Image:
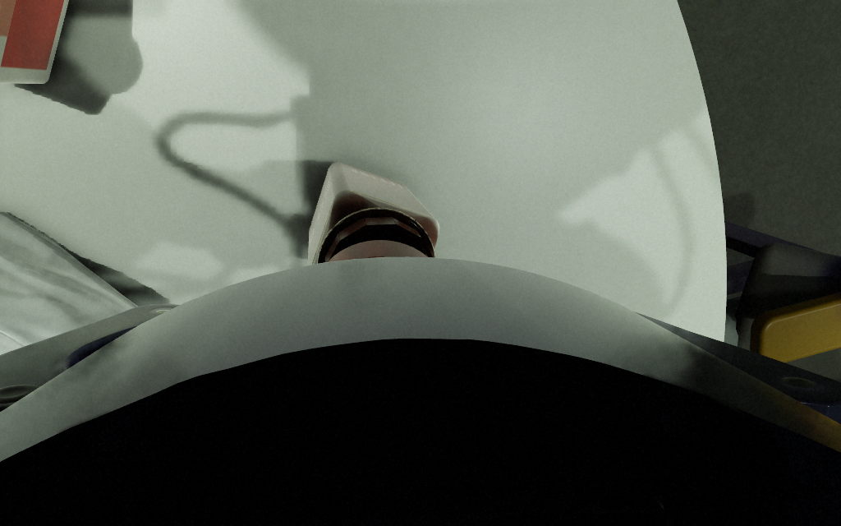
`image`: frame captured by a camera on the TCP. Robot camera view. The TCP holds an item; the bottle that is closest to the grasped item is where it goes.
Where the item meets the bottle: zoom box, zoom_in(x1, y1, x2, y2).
zoom_in(270, 170, 490, 390)
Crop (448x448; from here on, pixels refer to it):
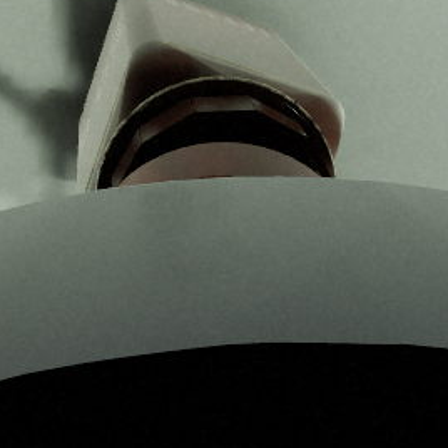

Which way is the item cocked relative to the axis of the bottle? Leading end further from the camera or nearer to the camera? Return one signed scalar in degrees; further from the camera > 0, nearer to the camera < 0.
-1.4

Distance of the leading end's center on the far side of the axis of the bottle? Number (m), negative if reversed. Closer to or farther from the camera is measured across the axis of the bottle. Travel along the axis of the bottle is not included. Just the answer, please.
0.0044

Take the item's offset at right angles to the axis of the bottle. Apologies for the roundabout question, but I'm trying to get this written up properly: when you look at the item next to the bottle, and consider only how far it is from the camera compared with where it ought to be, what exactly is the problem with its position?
It's too far from the camera

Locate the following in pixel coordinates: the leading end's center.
[224, 273]

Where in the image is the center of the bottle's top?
[226, 220]

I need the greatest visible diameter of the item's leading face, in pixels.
281

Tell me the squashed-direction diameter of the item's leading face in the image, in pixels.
252

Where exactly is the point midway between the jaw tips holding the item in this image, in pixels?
[224, 277]

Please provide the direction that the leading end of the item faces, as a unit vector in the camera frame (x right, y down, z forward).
[-0.07, -0.37, 0.93]

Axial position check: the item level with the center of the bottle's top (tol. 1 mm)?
no

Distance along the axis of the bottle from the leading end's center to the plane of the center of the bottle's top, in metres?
0.0103 m

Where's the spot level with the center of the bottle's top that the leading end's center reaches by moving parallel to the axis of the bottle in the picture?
[217, 249]
